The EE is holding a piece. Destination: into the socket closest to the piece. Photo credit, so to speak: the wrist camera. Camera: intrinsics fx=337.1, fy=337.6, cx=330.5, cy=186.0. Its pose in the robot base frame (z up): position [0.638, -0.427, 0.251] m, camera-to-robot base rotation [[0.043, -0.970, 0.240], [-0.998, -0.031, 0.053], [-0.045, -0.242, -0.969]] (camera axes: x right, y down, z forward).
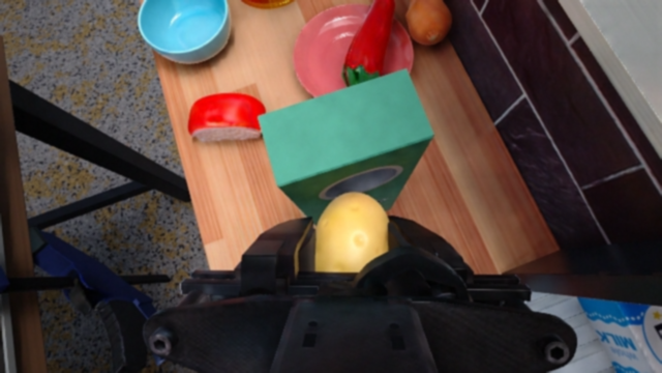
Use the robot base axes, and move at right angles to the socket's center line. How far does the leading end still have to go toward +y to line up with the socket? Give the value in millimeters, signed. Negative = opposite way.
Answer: -3.0

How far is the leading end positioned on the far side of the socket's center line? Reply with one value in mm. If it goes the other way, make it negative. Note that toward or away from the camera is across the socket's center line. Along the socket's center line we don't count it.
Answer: 0.3

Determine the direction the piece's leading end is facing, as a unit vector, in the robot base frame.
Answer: [1.00, -0.04, -0.01]

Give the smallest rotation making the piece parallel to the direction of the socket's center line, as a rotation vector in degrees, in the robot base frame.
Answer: [0, 0, 22]

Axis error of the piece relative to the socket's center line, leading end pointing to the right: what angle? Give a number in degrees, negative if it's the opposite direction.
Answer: 21.6

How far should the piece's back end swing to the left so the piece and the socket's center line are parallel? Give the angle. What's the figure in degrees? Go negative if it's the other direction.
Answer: -21.6

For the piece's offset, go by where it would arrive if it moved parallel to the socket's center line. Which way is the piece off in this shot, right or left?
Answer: It's off to the left.

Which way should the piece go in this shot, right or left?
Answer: It should go right.
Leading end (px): (356, 192)
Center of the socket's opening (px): (361, 183)
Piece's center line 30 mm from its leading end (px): (351, 265)
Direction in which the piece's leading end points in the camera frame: [0.08, -0.97, 0.24]
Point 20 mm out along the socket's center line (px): (376, 228)
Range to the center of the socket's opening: 14.4 cm
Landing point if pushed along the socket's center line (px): (353, 186)
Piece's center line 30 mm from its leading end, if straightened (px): (379, 262)
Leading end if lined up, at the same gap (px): (363, 190)
